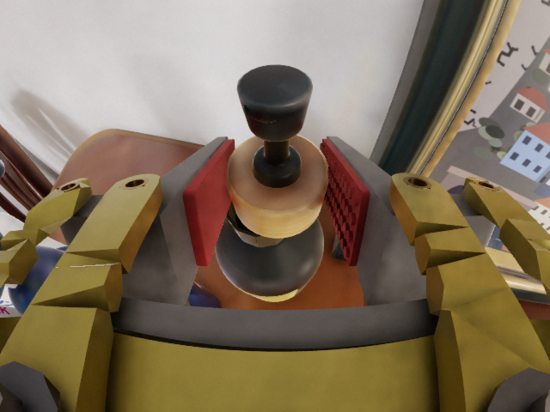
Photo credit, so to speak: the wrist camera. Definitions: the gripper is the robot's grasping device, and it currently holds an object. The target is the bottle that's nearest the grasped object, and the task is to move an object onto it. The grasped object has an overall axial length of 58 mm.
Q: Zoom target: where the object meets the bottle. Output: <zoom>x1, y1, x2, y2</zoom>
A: <zoom>140, 20, 400, 280</zoom>
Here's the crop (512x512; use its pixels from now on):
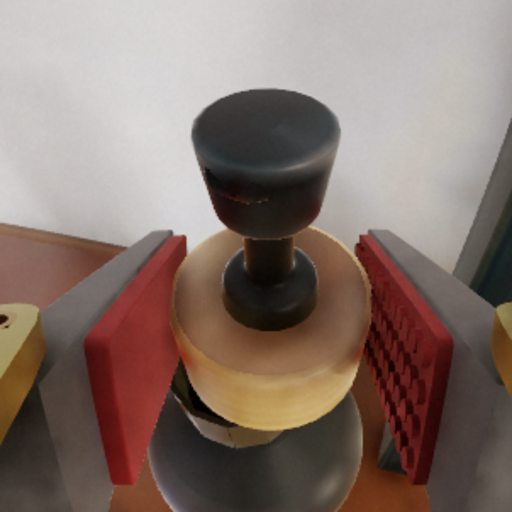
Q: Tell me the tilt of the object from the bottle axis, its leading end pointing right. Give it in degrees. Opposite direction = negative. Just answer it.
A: -2
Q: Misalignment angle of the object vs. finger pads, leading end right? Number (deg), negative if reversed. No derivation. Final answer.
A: 0
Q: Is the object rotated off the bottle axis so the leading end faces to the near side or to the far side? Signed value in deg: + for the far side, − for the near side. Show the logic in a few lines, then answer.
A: If it were straight, the object would be seen about 25° from end-on
It's seen about 30° from end-on
Its top leans 30 - 25 = 5° to the far side, so its leading end points to the near side
Final answer: -5
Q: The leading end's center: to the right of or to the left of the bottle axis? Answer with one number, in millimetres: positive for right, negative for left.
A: 8.1
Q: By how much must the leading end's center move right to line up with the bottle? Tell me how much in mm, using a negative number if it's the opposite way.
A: -8.1
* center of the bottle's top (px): (235, 359)
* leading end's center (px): (271, 351)
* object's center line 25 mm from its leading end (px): (269, 280)
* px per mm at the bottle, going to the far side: 4.1
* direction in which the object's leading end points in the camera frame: [0.02, 0.47, 0.88]
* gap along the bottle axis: 3.4 mm
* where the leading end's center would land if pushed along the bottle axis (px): (272, 358)
